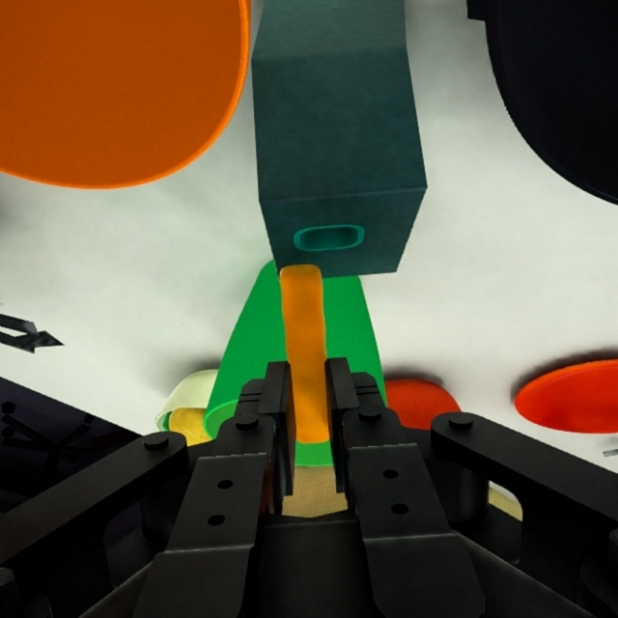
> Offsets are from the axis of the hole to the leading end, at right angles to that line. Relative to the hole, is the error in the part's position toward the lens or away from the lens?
Away from the lens
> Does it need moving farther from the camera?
No.
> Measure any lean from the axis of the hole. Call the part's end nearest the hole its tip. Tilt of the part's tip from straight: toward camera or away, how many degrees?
Toward, 40°
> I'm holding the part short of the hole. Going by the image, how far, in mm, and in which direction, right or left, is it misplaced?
8.5 mm, left
